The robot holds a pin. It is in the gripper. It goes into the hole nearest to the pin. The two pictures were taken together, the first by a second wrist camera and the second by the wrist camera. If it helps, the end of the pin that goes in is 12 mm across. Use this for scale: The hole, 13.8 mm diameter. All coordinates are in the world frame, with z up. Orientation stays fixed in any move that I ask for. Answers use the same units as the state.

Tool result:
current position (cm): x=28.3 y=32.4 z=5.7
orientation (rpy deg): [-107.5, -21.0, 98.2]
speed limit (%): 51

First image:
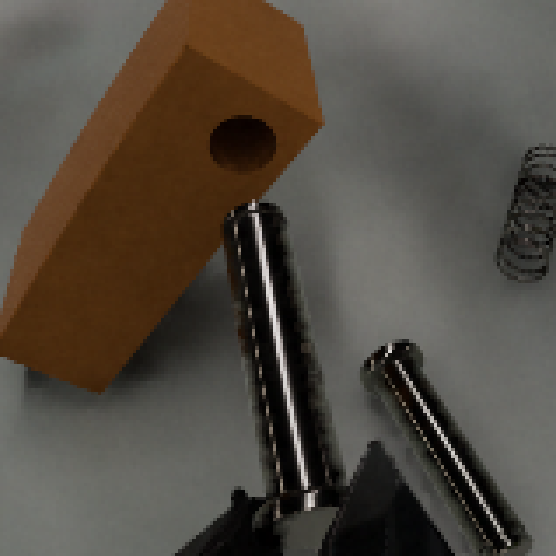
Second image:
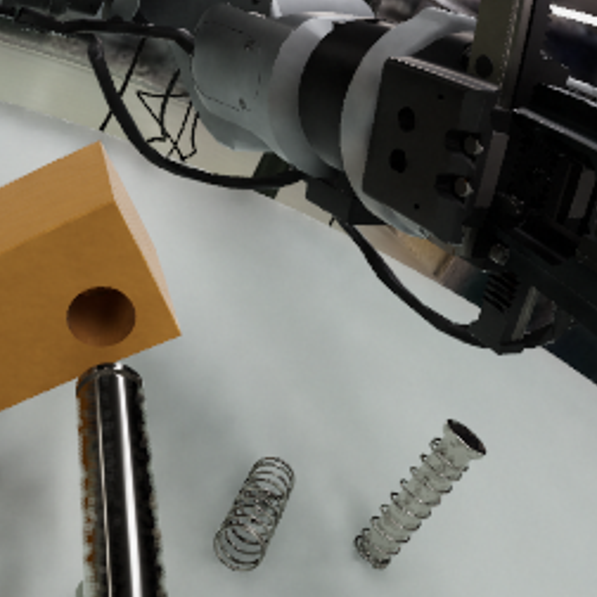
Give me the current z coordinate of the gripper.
5.7
